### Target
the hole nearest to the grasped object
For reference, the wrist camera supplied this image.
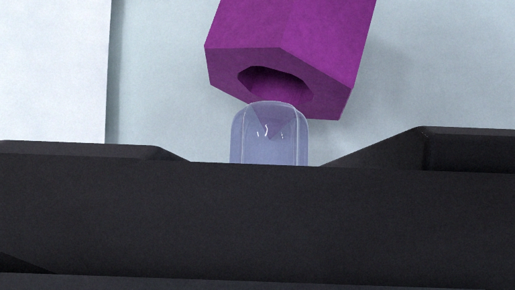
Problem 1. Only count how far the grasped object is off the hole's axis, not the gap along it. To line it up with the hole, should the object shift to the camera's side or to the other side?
the other side
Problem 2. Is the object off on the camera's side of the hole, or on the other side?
the camera's side
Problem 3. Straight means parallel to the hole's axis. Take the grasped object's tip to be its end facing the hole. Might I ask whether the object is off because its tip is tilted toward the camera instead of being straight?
No
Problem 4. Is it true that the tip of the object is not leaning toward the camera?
Yes
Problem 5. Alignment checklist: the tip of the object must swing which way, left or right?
right
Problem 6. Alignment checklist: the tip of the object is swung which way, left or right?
left
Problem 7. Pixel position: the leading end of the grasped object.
(270, 107)
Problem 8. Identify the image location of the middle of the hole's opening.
(275, 86)
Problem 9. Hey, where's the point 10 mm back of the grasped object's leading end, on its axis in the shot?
(269, 146)
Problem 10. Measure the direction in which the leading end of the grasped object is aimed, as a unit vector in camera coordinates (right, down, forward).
[0.03, -0.94, 0.34]
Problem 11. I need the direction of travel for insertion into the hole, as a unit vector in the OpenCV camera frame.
[0.28, -0.91, 0.30]
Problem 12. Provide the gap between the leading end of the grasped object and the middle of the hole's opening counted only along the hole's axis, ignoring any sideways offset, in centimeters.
0.87 cm
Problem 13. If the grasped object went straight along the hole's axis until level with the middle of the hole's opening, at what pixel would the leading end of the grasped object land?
(279, 77)
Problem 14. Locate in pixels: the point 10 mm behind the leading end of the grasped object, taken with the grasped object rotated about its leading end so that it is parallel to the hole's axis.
(258, 145)
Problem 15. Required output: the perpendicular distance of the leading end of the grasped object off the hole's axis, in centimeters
0.64 cm
